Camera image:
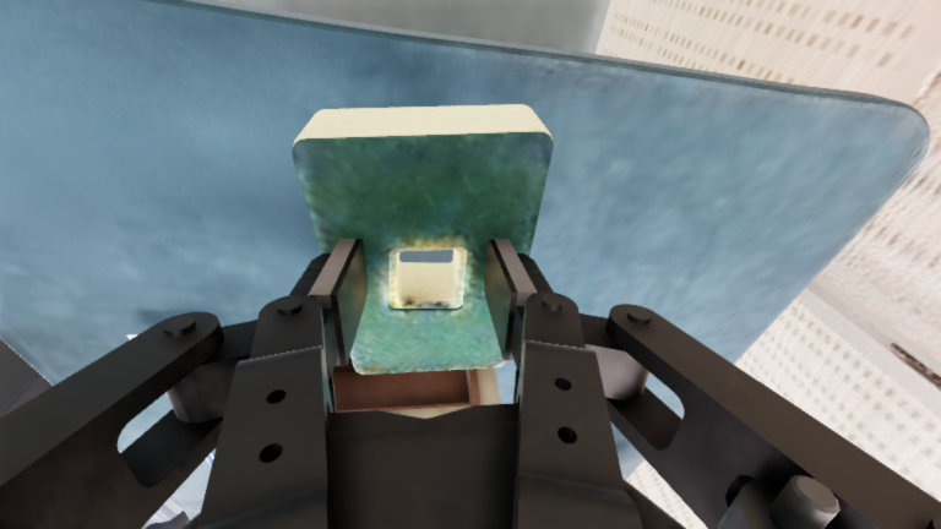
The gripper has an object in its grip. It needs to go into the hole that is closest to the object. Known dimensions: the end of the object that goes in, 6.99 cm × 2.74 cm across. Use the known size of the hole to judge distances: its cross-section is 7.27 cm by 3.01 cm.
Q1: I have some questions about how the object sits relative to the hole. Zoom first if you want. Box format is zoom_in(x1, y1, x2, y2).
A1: zoom_in(170, 9, 690, 529)
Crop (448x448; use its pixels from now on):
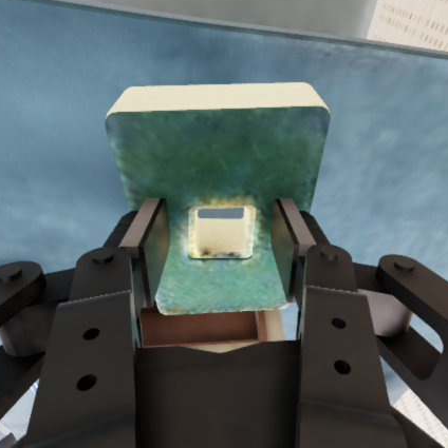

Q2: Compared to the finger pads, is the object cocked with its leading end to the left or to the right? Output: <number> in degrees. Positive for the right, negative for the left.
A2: 1

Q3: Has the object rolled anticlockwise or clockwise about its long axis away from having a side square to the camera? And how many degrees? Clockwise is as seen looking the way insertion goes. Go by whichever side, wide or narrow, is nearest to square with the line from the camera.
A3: 1° clockwise

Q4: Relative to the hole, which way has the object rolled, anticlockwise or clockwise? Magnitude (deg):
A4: 1° clockwise

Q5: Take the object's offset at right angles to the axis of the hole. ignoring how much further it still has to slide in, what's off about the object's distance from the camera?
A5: it's too far

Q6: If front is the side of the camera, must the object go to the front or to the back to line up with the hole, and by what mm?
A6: To the front, 4.3 mm.

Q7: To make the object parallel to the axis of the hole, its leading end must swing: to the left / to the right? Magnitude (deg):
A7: 1° left

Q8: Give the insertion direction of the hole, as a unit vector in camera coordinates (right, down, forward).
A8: [-0.07, 0.78, 0.62]

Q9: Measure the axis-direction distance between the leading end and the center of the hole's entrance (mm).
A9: 17.1

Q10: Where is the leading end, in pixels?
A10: x=224, y=292

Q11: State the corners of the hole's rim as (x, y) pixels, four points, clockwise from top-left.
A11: x=137, y=300, x=255, y=295, x=261, y=338, x=126, y=347

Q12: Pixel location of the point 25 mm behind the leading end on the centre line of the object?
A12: x=224, y=262

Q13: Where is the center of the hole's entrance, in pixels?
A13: x=196, y=319

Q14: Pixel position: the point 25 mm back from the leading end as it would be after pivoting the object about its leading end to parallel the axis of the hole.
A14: x=225, y=262

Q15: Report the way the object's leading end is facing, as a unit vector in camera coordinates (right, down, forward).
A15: [-0.05, 0.78, 0.63]

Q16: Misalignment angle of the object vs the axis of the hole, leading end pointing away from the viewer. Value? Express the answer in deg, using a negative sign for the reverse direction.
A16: 0

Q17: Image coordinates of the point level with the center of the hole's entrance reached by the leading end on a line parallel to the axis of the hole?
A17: x=224, y=310

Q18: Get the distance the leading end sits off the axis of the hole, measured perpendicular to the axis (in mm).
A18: 17.1
